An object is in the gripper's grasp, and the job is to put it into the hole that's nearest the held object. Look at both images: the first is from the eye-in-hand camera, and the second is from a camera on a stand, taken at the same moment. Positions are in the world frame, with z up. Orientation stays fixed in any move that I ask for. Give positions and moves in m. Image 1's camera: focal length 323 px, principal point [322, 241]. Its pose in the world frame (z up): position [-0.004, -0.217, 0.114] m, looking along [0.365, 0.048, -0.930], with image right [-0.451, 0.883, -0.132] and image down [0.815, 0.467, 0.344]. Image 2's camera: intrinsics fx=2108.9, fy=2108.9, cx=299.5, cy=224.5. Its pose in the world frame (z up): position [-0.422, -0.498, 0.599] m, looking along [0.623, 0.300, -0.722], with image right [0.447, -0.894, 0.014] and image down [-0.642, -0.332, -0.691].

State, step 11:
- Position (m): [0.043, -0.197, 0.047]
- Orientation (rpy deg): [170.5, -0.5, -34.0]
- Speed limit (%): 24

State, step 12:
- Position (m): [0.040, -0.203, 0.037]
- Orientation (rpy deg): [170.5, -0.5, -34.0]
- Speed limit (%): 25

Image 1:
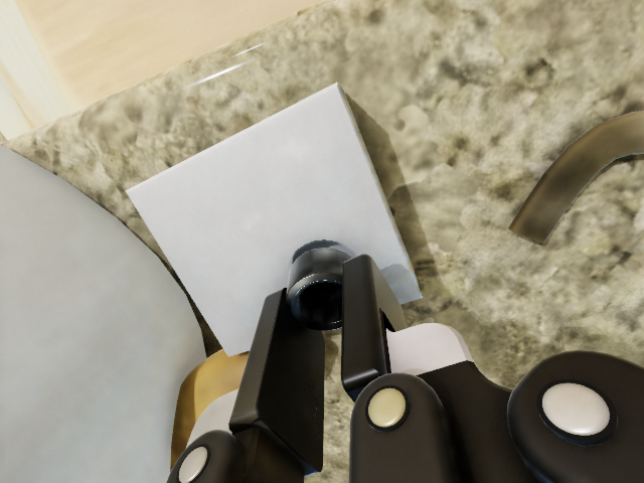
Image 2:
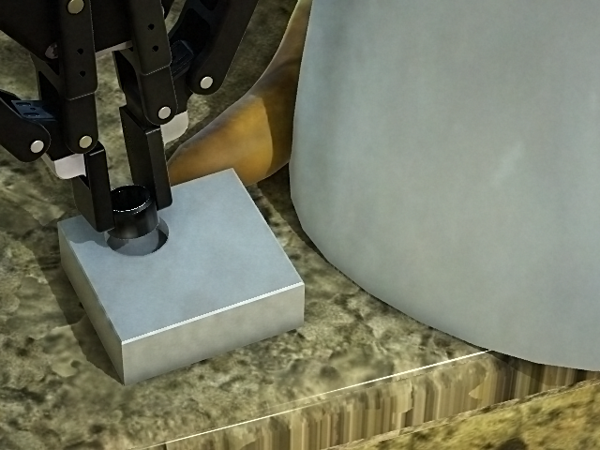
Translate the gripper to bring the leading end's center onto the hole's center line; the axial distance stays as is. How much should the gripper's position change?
[0.004, 0.001, 0.000]

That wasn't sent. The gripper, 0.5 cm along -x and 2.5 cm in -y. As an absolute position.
[0.035, -0.228, 0.037]
